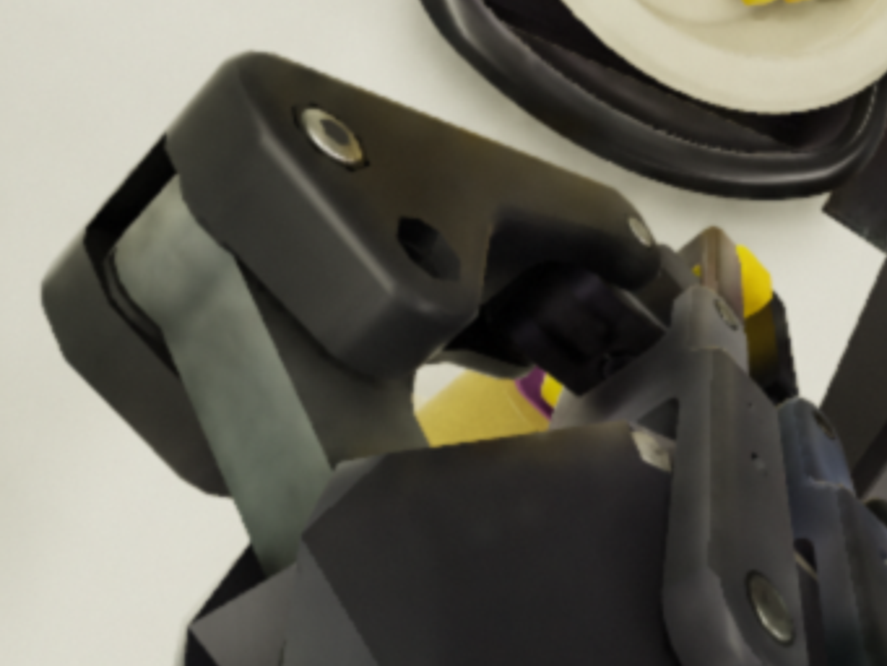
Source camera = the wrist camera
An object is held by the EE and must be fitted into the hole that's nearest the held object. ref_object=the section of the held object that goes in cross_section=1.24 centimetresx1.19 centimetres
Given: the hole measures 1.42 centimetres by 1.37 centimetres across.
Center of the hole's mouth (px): (544, 392)
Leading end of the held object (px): (558, 395)
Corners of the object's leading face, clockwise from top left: (546, 363), (580, 393), (571, 428), (534, 397)
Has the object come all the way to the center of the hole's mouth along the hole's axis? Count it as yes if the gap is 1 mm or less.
No
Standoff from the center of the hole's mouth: 4.9 mm
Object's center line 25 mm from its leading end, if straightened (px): (646, 328)
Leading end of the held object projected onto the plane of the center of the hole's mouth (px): (542, 407)
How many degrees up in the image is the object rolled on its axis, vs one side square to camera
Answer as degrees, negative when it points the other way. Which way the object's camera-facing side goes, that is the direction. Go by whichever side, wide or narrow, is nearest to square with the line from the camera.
-28
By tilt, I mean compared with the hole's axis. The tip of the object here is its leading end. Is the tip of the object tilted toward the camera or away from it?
away
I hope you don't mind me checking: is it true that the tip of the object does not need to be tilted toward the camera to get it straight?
No
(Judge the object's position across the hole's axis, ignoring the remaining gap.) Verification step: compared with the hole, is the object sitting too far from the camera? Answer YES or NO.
NO
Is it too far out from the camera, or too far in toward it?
Too far in toward the camera, 5.6 mm.
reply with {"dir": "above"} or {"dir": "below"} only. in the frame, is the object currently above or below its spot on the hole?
{"dir": "below"}
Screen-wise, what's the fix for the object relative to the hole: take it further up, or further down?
Take it further up on the screen.
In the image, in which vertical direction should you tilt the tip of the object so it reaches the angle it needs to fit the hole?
Down
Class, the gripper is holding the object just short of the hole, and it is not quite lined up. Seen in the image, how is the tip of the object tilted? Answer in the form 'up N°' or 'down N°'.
up 4°
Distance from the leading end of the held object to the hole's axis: 6.0 mm
